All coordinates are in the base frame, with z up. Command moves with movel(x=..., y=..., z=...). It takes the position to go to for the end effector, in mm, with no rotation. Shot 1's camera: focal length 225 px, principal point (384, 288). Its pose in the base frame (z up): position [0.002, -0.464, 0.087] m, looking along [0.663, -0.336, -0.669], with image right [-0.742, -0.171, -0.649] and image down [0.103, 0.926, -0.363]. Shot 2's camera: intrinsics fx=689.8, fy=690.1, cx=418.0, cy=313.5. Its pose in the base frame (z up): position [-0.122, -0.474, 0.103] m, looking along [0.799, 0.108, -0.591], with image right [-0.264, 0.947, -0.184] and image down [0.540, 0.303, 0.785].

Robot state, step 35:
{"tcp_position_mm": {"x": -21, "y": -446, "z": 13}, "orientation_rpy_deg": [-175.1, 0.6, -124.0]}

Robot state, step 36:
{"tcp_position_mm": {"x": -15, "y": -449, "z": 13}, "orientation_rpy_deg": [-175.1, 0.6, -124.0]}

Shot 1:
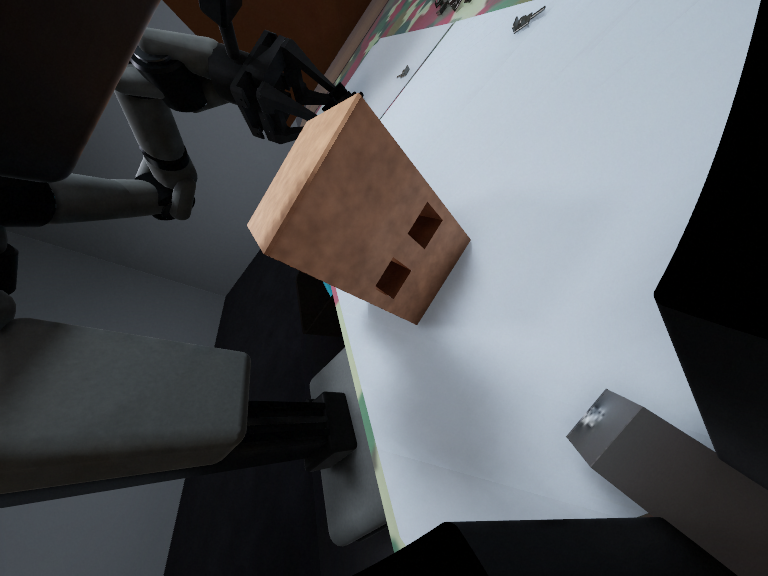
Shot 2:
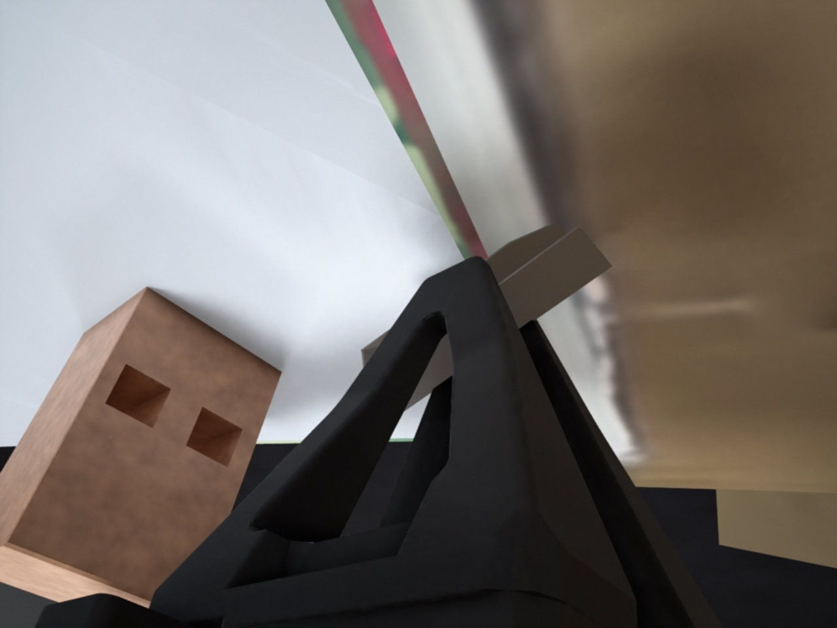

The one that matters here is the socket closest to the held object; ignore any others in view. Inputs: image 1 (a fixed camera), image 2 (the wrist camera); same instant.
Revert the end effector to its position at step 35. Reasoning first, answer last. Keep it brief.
Now at {"x": -15, "y": -449, "z": 13}
Move by {"x": -6, "y": 3, "z": 0}
x: -15 - 6 = -21
y: -449 + 3 = -446
z: 13 + 0 = 13
Answer: movel(x=-21, y=-446, z=13)
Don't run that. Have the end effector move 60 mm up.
movel(x=-15, y=-449, z=73)
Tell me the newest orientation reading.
[-175.1, 0.6, -124.0]
